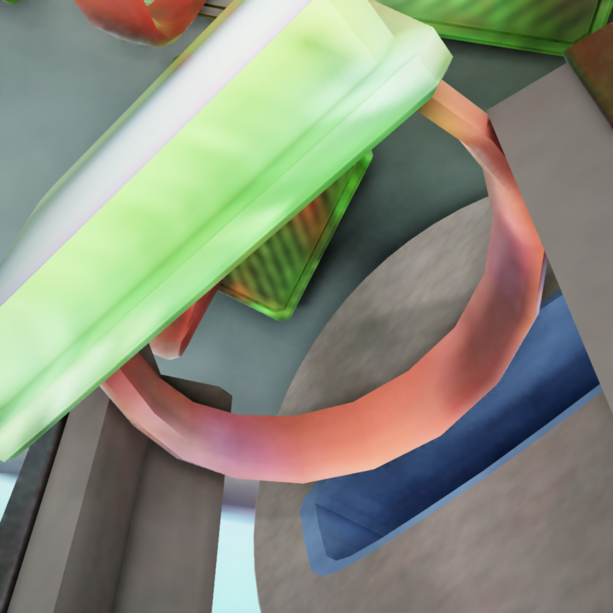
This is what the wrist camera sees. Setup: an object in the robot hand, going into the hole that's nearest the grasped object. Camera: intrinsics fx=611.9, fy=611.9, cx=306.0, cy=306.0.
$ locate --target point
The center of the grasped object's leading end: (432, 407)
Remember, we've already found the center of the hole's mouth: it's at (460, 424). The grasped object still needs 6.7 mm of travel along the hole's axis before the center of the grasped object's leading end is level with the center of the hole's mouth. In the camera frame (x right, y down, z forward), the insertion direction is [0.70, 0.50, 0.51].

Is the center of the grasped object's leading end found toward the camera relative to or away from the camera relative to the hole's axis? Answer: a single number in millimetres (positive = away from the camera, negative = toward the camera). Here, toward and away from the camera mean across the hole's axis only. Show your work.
Leading end at (432, 407), hole at (460, 424)
Gap along the axis ≈ 6.7 mm
Pushed straight in, it lands at (462, 428)
Its miss has a component of 4.2 px toward the camera
Scale that way ≈ 5.97 px/mm
Offset = 4.2 / 5.97 = 0.7 mm
=> -0.7

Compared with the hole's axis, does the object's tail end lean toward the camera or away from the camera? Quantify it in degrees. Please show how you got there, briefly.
If it were straight, the object would be seen about 45° from end-on
It's seen about 48° from end-on
Its tail end leans 48 - 45 = 3° away from the camera, so its leading end points toward the camera
=> away, 3°

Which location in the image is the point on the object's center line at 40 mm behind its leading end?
(199, 186)

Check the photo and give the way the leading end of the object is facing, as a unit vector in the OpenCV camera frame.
[0.65, 0.60, 0.46]

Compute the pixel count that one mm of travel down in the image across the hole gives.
7.6

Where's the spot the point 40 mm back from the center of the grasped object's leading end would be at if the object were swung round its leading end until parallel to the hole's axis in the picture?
(175, 225)
